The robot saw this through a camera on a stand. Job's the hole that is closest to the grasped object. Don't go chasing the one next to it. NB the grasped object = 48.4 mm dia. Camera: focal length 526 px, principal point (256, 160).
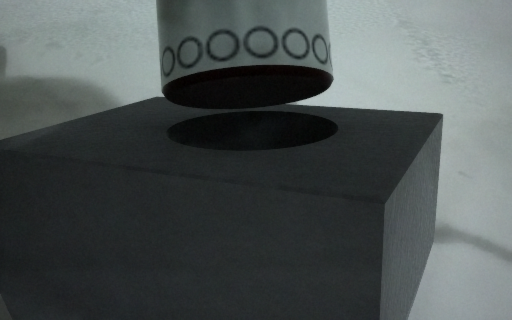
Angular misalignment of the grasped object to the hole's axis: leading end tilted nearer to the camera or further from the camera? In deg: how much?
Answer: nearer, 21°

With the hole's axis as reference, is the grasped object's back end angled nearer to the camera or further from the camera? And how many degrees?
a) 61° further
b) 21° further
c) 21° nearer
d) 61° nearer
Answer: b

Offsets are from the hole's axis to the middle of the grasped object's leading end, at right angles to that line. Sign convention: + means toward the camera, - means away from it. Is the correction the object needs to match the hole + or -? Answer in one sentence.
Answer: The correction is -.

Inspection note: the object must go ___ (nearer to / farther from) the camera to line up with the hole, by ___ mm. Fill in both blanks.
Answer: Farther from, 2.6 mm

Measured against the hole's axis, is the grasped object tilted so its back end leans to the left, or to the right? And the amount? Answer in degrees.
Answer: left, 2°

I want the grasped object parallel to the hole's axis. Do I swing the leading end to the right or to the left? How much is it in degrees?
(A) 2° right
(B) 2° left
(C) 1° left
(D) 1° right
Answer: B

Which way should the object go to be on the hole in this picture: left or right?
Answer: right

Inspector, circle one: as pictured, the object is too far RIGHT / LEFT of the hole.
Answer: Left

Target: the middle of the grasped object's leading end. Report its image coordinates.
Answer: (248, 94)

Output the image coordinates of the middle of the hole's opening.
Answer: (252, 127)

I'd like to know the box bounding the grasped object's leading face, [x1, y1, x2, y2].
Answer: [163, 73, 332, 110]

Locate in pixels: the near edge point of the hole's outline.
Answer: (253, 150)

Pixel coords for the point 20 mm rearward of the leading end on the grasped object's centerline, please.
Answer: (243, 26)

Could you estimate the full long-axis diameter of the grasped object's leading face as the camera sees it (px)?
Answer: 169 px

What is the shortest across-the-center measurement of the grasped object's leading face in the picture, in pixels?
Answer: 35 px

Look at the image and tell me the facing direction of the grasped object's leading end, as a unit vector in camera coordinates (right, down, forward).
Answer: [0.07, 0.99, -0.08]

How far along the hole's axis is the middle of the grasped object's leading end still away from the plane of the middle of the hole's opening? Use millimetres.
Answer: 10.3 mm

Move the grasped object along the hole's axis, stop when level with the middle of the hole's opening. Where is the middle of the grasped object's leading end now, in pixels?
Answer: (249, 129)

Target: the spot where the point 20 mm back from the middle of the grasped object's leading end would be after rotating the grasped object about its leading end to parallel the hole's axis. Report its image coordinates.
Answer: (246, 21)
